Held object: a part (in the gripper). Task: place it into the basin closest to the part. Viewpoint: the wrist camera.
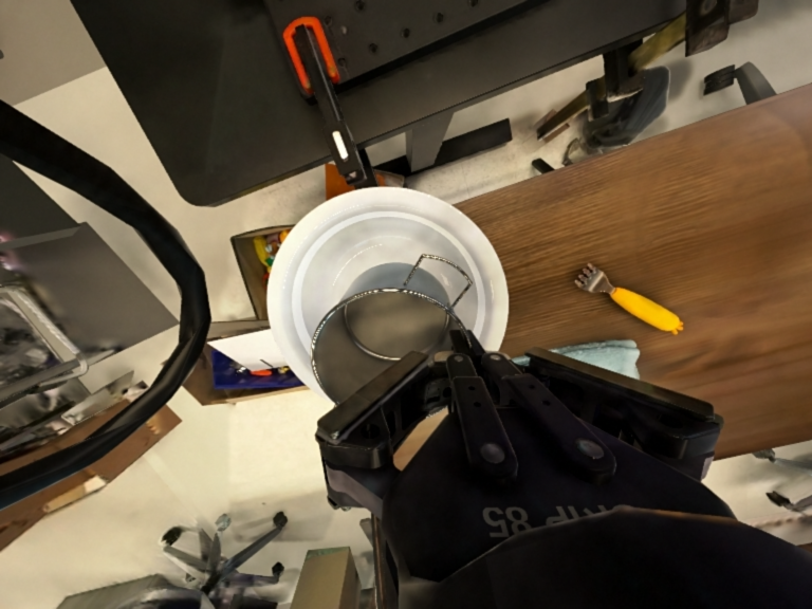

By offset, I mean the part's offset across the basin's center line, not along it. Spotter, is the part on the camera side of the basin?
Yes
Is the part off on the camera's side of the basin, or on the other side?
the camera's side
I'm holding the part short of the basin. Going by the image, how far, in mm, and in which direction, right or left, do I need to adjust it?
8.0 mm, left
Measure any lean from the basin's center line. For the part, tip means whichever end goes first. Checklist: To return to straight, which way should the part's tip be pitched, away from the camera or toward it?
The tip should be pitched 6° away from the camera.
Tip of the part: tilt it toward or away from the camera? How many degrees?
Away, 6°
